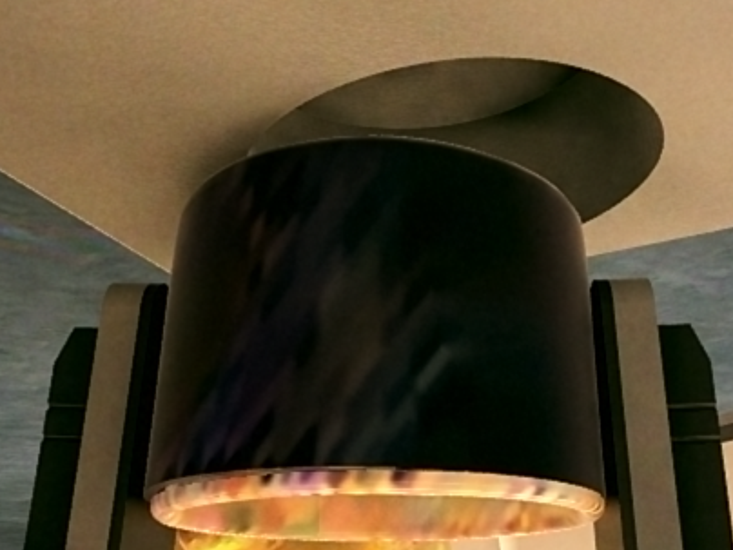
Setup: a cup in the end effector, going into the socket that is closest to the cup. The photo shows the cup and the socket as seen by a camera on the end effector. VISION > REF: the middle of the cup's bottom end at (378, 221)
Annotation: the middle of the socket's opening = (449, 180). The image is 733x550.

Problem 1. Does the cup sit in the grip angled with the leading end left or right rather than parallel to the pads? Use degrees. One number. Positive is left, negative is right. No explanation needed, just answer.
0
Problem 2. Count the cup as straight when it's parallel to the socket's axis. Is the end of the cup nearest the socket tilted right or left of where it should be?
right
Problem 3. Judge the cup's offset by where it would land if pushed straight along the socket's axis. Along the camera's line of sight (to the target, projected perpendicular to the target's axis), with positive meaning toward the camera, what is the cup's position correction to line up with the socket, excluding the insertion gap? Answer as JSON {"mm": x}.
{"mm": 1.7}
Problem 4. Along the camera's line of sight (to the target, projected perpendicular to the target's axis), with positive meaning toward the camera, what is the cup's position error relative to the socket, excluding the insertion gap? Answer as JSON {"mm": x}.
{"mm": -1.7}
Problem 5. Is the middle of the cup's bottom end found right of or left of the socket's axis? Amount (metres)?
left, 0.0107 m
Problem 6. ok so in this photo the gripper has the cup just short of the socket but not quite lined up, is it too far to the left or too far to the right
too far to the left
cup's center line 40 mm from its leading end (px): (372, 505)
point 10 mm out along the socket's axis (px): (457, 245)
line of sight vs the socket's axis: 64 degrees
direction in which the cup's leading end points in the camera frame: [0.02, -0.95, 0.30]
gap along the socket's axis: 0.0042 m
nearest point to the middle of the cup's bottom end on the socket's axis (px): (453, 208)
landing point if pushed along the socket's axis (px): (375, 194)
